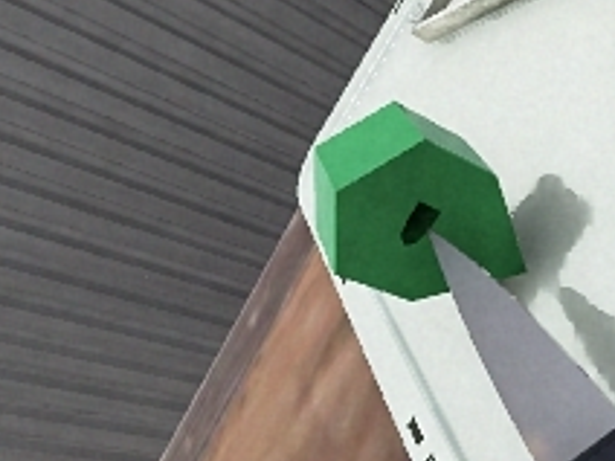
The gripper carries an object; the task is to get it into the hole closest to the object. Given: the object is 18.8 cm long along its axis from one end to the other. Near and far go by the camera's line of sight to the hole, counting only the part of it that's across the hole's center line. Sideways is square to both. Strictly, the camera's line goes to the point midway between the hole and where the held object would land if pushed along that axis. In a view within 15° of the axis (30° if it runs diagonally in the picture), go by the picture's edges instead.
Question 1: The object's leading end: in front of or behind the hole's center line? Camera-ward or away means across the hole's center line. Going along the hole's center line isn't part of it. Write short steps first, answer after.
Leading end at (428, 229), hole at (417, 226)
Gap along the axis ≈ 0.4 mm
Pushed straight in, it lands at (427, 228)
Its miss has a component of 7.1 px away from the viewer
Scale that way ≈ 3.76 px/mm
Offset = 7.1 / 3.76 = 1.9 mm
=> Behind
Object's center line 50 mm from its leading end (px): (530, 379)
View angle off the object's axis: 36°
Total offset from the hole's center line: 2.5 mm
